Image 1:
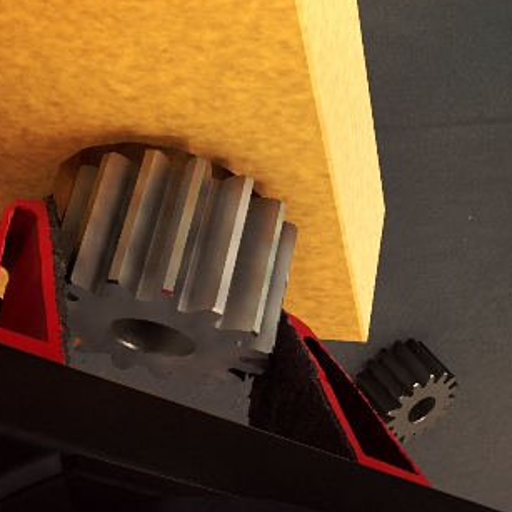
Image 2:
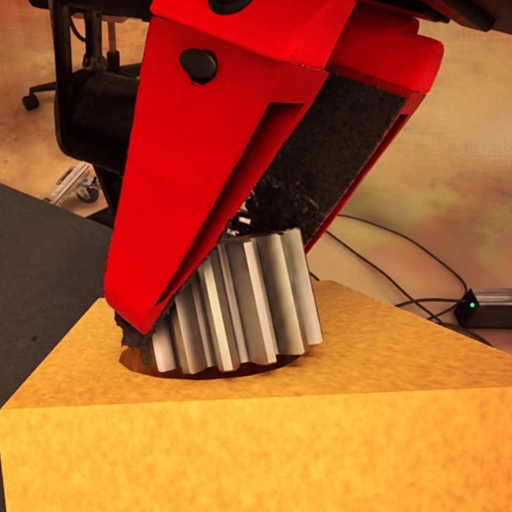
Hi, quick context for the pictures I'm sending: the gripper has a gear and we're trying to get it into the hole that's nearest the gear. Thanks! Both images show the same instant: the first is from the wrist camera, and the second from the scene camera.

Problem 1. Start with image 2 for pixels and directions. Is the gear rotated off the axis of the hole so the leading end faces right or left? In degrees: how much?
6 degrees right
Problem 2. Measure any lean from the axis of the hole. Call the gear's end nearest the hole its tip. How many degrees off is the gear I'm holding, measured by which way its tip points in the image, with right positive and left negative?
6°
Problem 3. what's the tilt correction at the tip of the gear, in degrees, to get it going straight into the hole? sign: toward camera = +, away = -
-2°
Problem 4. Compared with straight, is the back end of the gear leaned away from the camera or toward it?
Away from the camera
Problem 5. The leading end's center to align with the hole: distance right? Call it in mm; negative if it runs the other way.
-5.6
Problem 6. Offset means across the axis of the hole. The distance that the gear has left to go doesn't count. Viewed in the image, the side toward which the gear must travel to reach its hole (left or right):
Left
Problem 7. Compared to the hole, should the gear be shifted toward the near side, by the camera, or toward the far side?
Toward the far side, 5.9 mm.
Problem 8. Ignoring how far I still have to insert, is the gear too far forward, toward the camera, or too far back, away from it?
It's too far forward.
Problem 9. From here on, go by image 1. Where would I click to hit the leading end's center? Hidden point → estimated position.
[184, 213]
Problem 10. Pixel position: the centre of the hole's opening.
[163, 218]
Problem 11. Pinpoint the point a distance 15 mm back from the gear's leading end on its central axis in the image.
[165, 285]
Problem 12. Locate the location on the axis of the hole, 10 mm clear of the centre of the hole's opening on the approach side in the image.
[150, 261]
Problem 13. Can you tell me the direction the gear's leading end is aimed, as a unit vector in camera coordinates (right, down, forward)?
[0.20, -0.86, 0.46]
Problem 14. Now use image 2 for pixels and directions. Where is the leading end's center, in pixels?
[229, 347]
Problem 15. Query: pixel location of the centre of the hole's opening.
[206, 351]
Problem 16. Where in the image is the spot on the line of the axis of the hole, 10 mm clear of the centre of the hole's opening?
[202, 312]
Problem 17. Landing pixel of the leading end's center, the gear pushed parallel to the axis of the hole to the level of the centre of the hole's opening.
[230, 356]
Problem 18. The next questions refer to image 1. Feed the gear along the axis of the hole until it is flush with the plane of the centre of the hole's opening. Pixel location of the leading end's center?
[187, 203]
